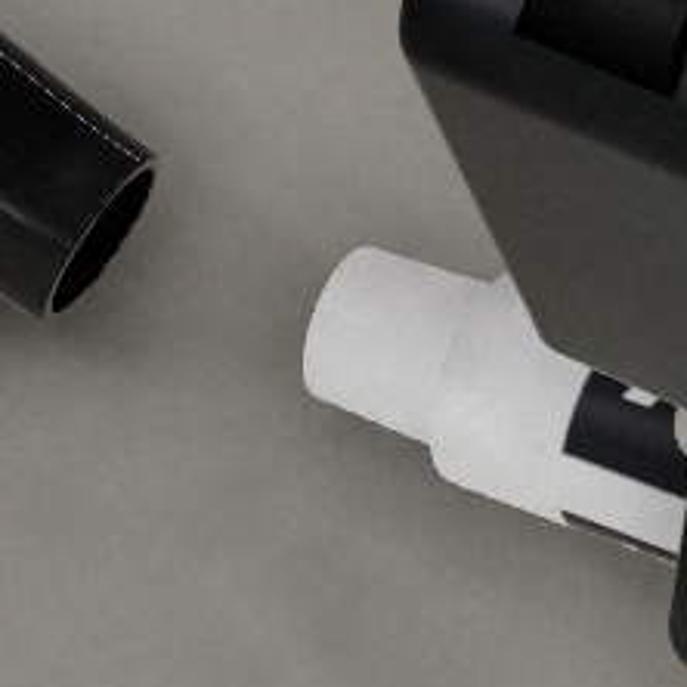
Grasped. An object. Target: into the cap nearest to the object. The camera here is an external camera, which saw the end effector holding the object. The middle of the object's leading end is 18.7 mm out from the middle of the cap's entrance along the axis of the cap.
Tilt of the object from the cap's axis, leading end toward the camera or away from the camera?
Away
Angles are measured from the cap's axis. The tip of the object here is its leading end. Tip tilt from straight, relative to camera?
15° away from the camera.
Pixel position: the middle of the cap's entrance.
(102, 240)
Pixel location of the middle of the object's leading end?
(343, 321)
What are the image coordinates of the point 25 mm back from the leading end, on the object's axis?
(635, 429)
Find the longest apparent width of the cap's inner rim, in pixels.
174 px
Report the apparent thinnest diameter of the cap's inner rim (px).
33 px
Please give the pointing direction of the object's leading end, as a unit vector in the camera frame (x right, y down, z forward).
[-0.85, -0.32, 0.42]
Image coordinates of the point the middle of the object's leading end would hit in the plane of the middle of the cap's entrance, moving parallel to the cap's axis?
(143, 184)
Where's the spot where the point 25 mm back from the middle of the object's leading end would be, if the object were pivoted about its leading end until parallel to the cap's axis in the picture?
(616, 508)
